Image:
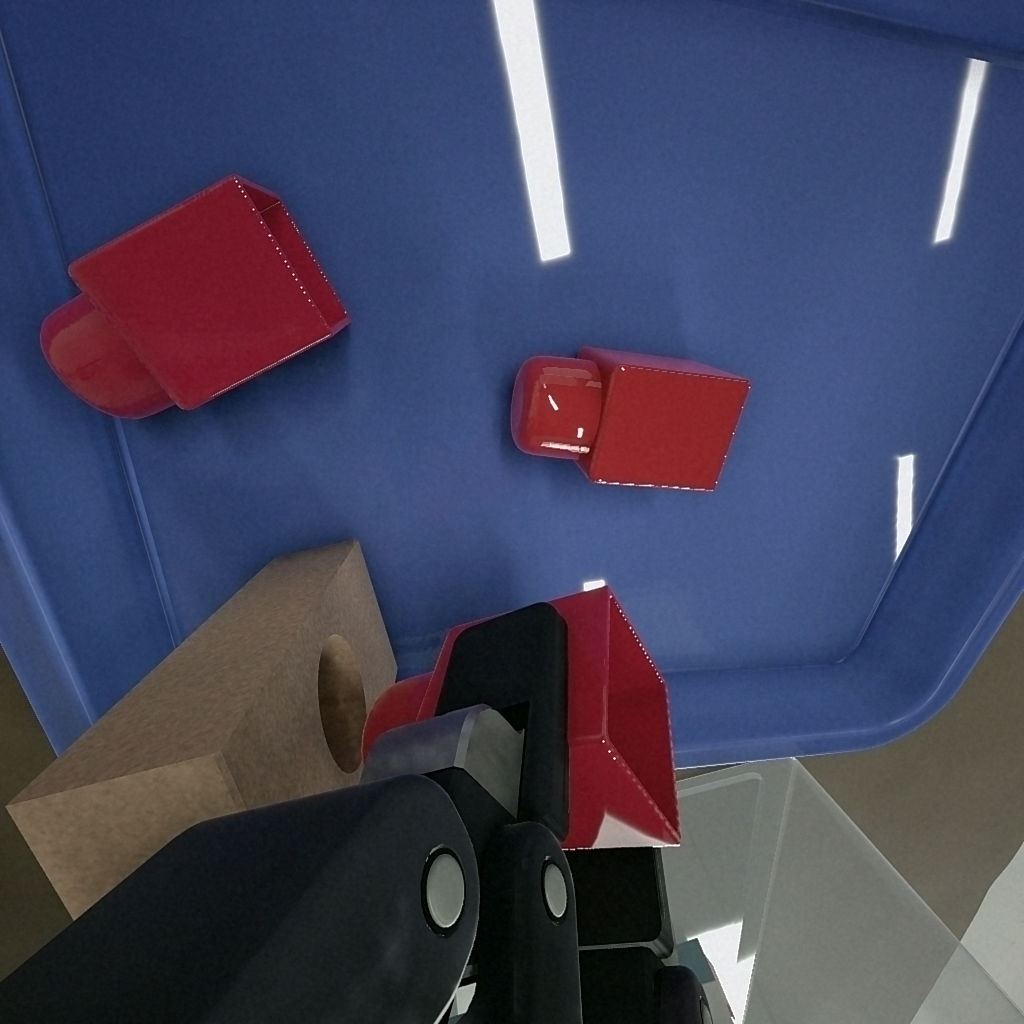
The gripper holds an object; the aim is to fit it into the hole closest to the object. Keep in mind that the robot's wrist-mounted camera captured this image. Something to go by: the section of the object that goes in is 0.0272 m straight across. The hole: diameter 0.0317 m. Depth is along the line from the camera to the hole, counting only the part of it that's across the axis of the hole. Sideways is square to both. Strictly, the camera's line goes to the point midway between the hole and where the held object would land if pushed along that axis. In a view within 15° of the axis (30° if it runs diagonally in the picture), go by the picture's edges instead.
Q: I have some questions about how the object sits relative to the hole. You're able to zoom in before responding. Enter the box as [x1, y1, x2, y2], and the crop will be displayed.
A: [240, 524, 740, 1024]
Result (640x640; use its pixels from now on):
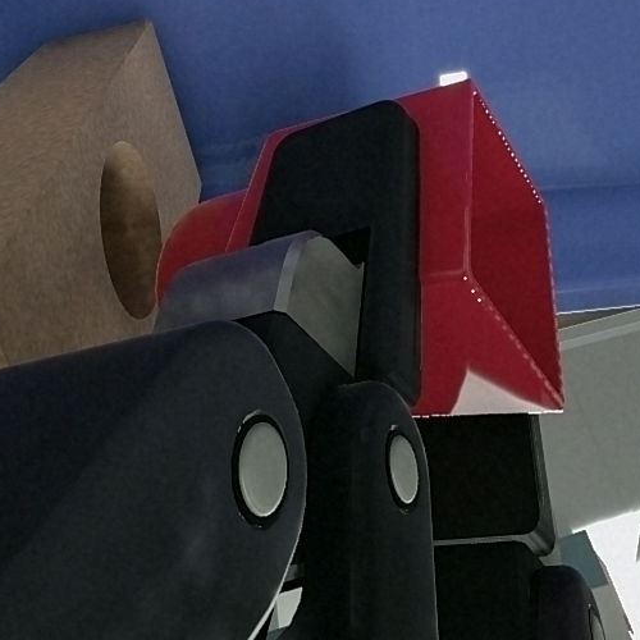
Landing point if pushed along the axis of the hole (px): (131, 300)
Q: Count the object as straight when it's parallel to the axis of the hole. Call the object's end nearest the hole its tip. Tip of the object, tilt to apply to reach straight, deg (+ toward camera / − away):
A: 29°
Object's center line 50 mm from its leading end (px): (468, 240)
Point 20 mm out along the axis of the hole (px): (238, 199)
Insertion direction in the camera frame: [-0.97, 0.23, -0.06]
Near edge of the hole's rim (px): (100, 229)
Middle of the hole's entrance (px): (134, 226)
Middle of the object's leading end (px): (200, 283)
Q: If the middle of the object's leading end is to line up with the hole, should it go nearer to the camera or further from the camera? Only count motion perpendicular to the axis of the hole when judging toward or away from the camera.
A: Further
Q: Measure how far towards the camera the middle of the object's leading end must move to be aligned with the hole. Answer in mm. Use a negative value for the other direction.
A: -6
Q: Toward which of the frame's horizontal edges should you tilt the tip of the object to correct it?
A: Toward the bottom edge
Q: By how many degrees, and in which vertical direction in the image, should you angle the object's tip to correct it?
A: 2° down
